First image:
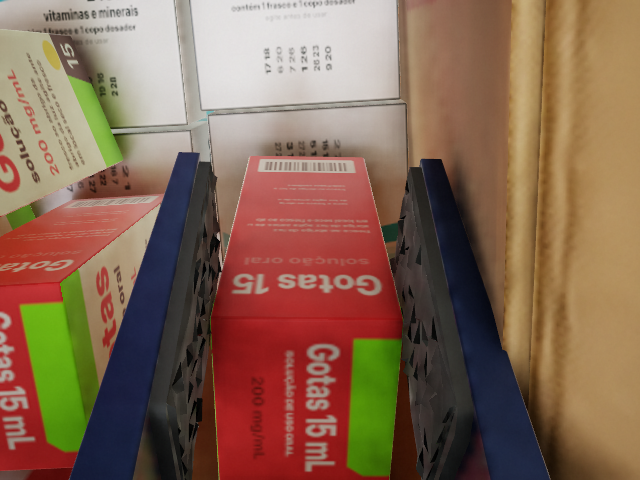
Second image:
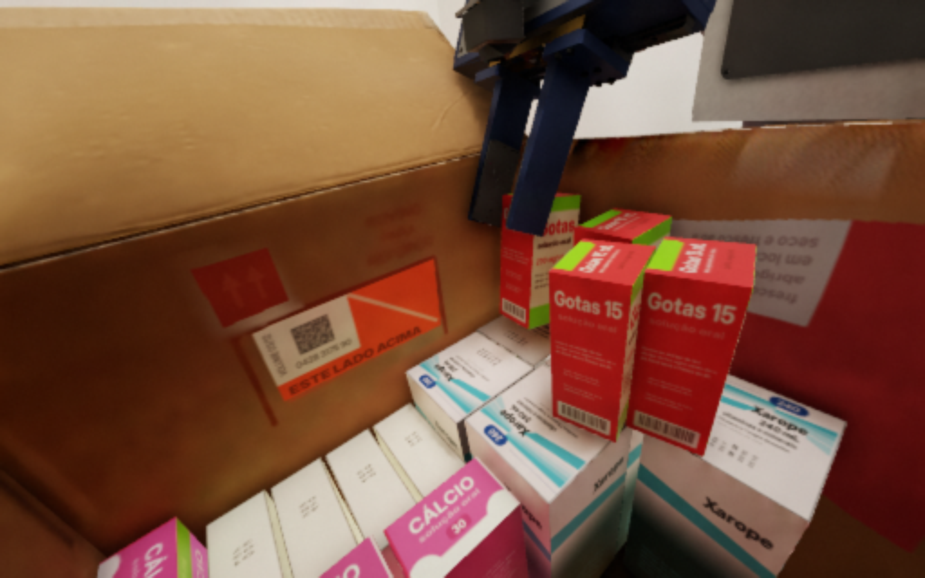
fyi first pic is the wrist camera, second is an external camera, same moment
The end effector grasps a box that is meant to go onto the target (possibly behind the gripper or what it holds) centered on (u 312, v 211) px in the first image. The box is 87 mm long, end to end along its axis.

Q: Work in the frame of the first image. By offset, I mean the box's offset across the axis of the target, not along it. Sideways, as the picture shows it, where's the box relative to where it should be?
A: Too far left
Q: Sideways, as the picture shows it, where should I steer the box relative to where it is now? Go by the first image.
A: Further right
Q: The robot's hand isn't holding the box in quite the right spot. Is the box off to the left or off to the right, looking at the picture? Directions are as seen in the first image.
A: It's off to the left.
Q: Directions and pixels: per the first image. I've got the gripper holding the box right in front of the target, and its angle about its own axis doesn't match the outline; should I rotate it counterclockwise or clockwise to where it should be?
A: Rotate it 5° counterclockwise.
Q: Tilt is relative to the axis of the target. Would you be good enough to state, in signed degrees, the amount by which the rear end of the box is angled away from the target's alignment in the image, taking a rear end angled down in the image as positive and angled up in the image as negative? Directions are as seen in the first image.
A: +11°
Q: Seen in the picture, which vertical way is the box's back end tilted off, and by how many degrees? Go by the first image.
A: Down, 11°
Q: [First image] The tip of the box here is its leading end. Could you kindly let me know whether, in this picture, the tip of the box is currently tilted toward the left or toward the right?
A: The tip is tilted toward the left.
